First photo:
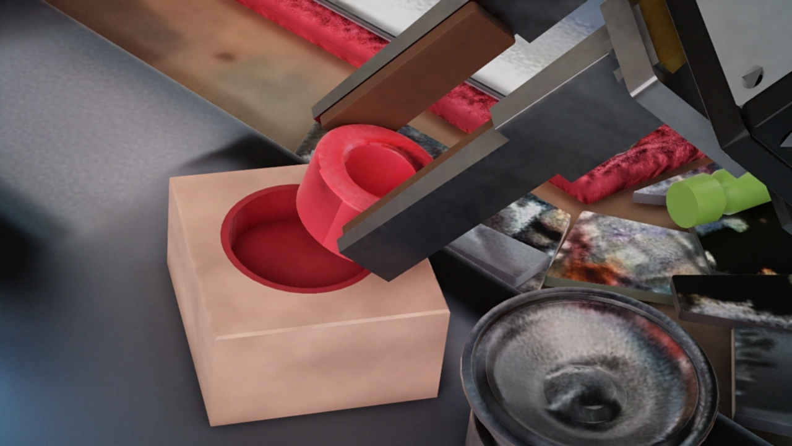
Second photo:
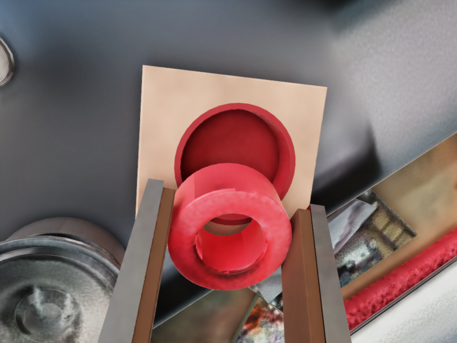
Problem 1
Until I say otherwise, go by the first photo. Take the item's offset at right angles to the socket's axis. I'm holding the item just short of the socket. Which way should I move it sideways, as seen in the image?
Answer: Left.

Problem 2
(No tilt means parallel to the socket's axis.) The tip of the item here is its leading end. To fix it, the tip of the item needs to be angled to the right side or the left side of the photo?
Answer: It needs to be angled to the right side.

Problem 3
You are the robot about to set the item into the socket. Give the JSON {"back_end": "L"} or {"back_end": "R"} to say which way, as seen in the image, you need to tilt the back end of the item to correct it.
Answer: {"back_end": "L"}

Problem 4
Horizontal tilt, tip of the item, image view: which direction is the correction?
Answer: Right
